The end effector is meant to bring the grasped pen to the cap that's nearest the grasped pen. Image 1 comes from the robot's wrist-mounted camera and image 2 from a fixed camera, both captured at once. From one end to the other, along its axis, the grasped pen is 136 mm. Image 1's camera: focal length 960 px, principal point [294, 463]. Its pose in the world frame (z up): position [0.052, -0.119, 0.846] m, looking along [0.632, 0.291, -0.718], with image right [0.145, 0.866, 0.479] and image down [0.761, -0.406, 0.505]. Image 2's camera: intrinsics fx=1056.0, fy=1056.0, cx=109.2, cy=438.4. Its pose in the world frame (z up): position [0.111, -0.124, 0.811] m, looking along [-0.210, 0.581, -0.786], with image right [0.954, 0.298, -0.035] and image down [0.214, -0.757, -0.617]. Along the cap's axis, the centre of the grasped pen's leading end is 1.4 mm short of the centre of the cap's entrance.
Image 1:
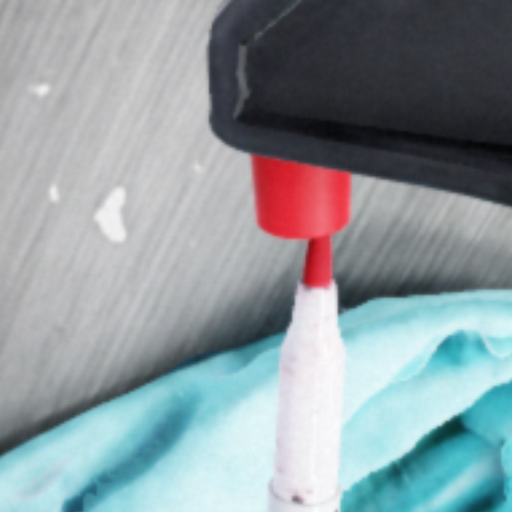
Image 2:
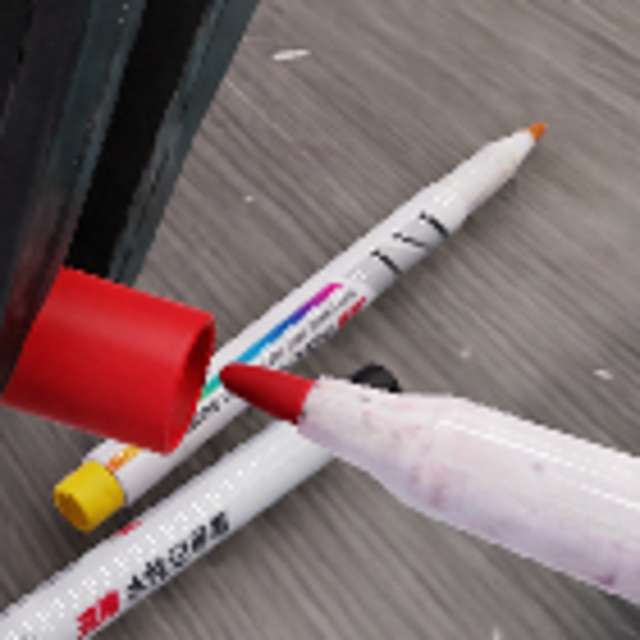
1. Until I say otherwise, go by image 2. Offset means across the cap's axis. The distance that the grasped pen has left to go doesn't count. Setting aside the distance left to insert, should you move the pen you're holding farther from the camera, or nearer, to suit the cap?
Nearer
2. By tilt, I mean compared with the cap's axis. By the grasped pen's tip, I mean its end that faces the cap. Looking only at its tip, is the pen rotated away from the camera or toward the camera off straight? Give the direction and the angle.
Away from the camera, 8°
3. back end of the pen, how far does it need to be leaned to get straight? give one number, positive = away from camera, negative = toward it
+8°
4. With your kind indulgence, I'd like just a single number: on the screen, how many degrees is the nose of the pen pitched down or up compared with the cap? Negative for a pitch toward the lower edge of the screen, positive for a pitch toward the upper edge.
+4°
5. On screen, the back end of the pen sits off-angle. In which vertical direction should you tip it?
Up
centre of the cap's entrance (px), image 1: [303, 219]
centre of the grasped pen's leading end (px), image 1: [320, 224]
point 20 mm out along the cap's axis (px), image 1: [308, 368]
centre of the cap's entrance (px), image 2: [191, 386]
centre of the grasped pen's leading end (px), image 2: [220, 371]
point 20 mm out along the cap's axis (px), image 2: [471, 475]
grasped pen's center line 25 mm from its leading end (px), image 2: [568, 504]
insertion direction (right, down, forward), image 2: [-0.92, -0.31, 0.24]
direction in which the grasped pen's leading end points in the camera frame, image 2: [-0.86, -0.36, 0.37]
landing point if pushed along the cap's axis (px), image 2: [203, 366]
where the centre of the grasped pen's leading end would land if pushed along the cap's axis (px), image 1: [320, 213]
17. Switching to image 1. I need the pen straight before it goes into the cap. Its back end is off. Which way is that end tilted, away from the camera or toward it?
Toward the camera.
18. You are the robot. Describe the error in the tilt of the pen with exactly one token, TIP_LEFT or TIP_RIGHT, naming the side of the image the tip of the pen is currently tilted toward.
TIP_RIGHT
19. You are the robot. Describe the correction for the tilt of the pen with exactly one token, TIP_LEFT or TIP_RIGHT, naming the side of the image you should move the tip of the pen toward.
TIP_LEFT
